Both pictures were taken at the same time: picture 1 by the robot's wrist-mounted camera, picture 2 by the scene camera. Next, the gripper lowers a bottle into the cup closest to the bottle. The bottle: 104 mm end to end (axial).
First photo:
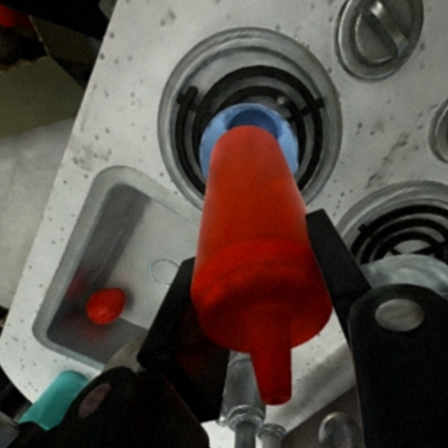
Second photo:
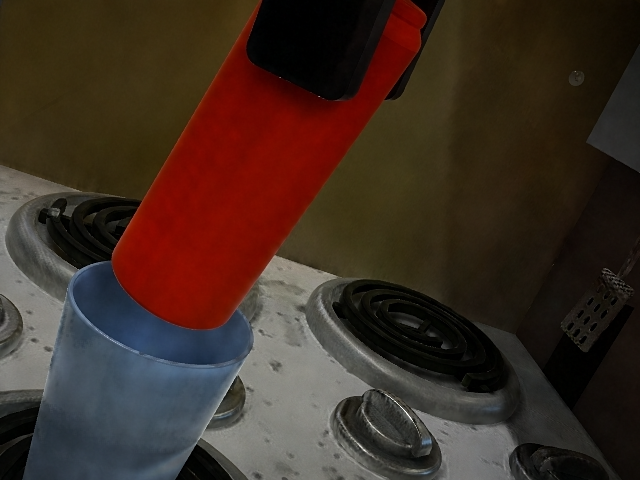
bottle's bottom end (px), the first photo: (247, 162)
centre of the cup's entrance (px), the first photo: (249, 159)
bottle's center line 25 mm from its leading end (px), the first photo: (250, 187)
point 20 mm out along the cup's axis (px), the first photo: (247, 168)
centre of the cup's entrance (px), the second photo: (164, 310)
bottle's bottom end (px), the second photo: (171, 286)
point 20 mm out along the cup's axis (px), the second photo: (190, 241)
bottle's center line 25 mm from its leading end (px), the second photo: (221, 209)
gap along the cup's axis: 7.1 mm
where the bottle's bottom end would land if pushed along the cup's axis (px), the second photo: (162, 310)
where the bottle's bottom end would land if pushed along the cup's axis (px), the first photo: (247, 159)
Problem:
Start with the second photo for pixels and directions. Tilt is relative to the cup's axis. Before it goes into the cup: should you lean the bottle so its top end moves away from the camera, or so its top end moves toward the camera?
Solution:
away
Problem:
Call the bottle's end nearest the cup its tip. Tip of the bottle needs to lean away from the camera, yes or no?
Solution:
No
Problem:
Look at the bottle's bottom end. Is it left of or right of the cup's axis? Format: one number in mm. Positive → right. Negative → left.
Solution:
-0.6
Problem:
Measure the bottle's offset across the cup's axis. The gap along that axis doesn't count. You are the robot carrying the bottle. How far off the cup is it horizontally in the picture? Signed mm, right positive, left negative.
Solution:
-0.6 mm
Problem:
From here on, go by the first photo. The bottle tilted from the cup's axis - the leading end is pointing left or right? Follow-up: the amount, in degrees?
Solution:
left, 4.8°
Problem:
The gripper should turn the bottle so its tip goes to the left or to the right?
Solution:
So the tip goes to the right.
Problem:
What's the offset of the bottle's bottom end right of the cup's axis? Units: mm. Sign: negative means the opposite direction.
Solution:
-0.8
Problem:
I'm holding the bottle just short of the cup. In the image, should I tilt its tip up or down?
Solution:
Down
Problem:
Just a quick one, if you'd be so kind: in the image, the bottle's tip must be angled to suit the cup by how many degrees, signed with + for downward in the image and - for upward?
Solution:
+10.5°
